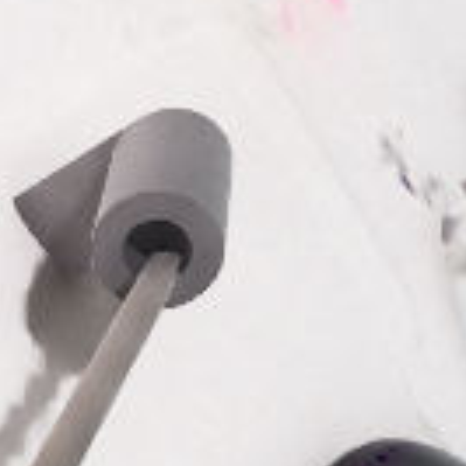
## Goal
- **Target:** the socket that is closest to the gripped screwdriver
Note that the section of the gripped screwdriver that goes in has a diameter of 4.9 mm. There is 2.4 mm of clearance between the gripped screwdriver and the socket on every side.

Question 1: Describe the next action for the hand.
Swing the gripped screwdriver's tail end 9° right and 2° to the near side, pivoting on its leading end. Shift the gripped screwdriver 2.1 mm left. Then slide it straight in.
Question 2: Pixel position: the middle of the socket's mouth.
(156, 251)
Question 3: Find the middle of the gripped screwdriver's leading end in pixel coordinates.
(171, 254)
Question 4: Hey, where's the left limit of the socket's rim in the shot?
(121, 247)
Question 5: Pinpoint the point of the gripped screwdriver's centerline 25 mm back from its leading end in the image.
(128, 333)
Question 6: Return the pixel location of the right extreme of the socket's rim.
(191, 255)
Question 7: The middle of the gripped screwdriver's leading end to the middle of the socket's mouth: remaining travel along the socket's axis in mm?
3.0 mm
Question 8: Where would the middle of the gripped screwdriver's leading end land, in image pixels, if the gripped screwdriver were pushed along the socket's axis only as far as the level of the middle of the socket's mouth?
(173, 245)
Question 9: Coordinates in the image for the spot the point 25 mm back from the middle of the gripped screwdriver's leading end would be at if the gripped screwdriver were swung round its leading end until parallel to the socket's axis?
(159, 330)
